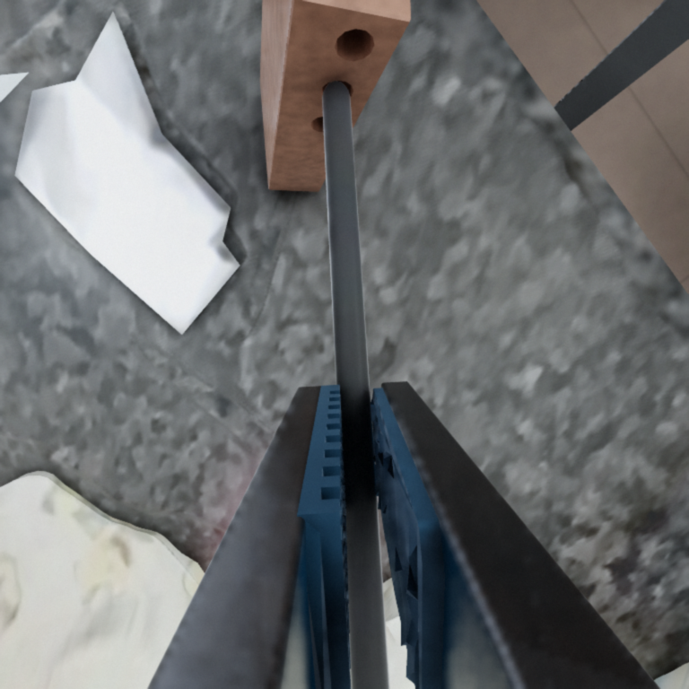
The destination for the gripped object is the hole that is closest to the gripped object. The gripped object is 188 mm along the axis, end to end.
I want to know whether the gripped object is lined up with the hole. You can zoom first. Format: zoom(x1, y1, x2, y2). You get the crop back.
zoom(260, 60, 430, 230)
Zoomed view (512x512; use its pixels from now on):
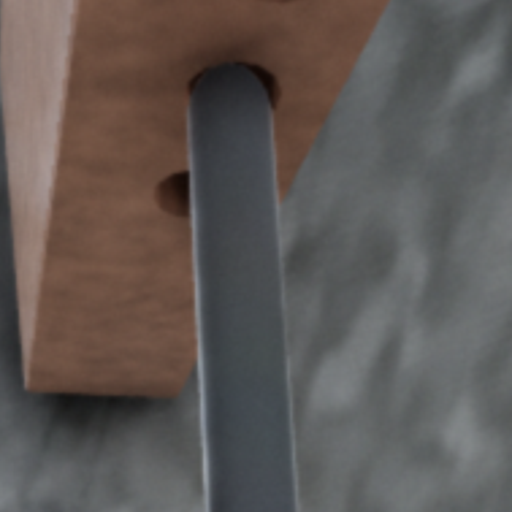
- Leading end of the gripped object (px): [228, 94]
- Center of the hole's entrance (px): [232, 96]
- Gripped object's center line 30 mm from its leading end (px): [245, 397]
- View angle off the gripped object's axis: 42°
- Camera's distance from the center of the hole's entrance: 11.4 cm
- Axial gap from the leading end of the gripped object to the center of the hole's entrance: 1.6 mm
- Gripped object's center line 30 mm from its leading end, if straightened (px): [247, 443]
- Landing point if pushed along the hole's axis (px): [227, 75]
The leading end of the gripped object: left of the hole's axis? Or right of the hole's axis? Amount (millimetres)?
Left, 0.4 mm
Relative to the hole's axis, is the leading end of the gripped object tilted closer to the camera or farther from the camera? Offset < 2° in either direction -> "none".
Farther
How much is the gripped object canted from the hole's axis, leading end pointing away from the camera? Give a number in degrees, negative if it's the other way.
16
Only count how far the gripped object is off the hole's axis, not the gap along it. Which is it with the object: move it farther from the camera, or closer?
Move it farther from the camera, 2.9 mm.
